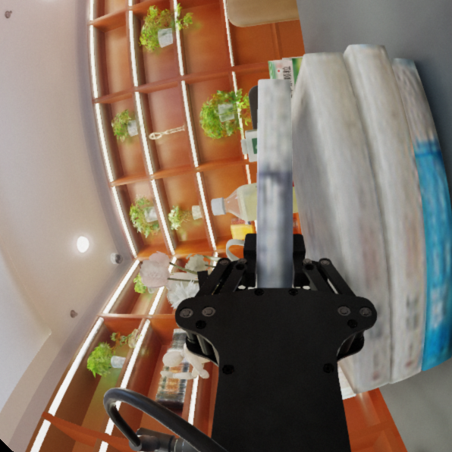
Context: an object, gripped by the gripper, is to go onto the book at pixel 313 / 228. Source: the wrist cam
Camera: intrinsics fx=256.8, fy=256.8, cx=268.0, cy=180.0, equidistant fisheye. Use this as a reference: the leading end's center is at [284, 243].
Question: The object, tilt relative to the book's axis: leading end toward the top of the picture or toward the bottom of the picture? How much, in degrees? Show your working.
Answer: Leading end at [284, 243]
20 mm back along its center line: [262, 243]
If it were straight, that would be at [262, 246]
The difference has a component of 3.5 px toward the top of the picture
At about 1.09 px/mm, that's 3.5 / 1.09 = 3.2 mm
Its tail end leans asin(3.2 / 20) = 9° that way, so its leading end points toward the bottom of the picture
Final answer: Down, 9°
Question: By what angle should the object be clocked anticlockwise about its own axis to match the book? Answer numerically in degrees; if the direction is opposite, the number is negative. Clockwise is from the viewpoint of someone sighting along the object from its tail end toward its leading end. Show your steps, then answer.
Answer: Across its leading end, its midline runs from [282, 351] to [283, 123]
Matched to the book, that would run from [282, 350] to [283, 122]
So it's rolled about 1° anticlockwise
Final answer: -1
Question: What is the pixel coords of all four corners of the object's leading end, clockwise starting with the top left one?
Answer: [290, 79], [288, 406], [279, 319], [279, 145]
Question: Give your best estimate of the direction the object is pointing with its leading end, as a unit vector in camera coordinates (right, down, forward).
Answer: [1.00, 0.00, 0.00]
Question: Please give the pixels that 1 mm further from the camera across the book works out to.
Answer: 0.2
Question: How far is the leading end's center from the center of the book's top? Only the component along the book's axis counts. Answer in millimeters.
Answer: 25.6 mm
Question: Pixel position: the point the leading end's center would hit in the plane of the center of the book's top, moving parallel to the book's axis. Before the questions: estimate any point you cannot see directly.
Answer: [311, 238]
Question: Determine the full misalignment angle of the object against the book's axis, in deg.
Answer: 9°
